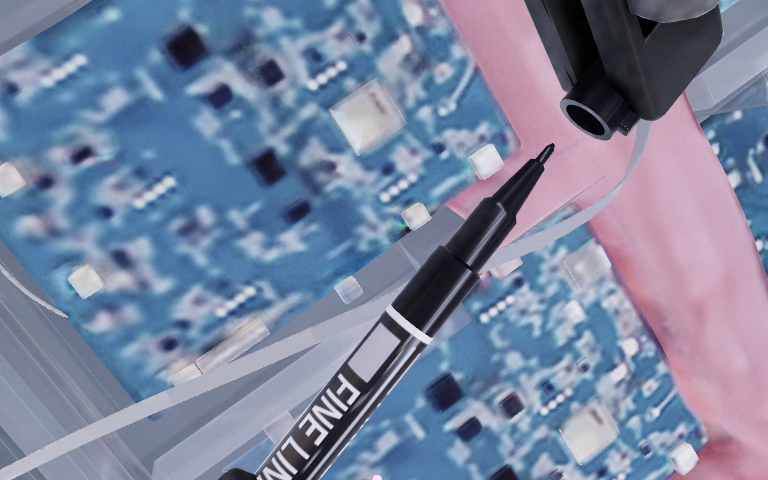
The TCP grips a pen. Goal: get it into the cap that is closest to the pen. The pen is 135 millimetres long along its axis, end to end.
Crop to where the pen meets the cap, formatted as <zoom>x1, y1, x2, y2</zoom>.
<zoom>410, 80, 620, 290</zoom>
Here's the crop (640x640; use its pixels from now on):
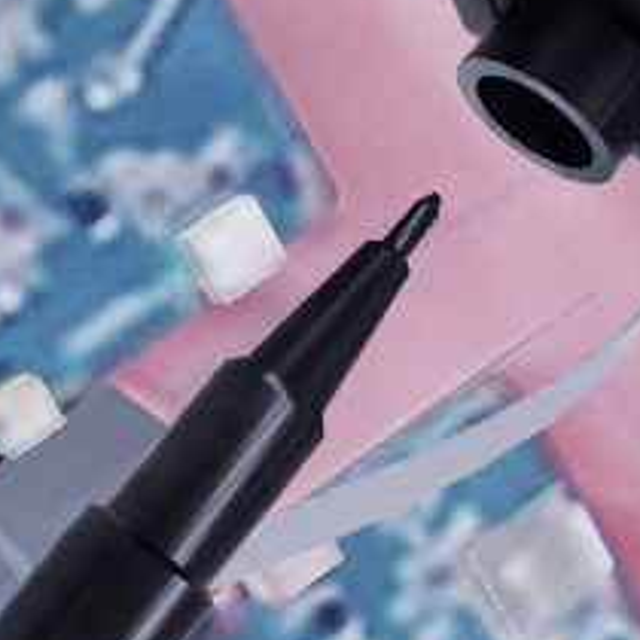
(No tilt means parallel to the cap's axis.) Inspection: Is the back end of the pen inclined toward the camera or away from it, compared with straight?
The back end is inclined 8° away from the camera.
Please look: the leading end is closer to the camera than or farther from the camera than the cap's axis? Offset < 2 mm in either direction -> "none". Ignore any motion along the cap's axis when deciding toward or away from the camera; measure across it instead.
none
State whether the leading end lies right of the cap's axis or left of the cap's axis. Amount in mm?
2 mm left
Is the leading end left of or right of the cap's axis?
Left
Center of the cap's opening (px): [534, 121]
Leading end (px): [437, 195]
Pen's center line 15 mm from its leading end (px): [274, 398]
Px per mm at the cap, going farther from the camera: 6.6
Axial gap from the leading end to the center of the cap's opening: 7 mm
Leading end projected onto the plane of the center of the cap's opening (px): [511, 105]
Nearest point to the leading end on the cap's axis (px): [461, 211]
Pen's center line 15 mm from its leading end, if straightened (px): [276, 392]
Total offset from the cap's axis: 2 mm
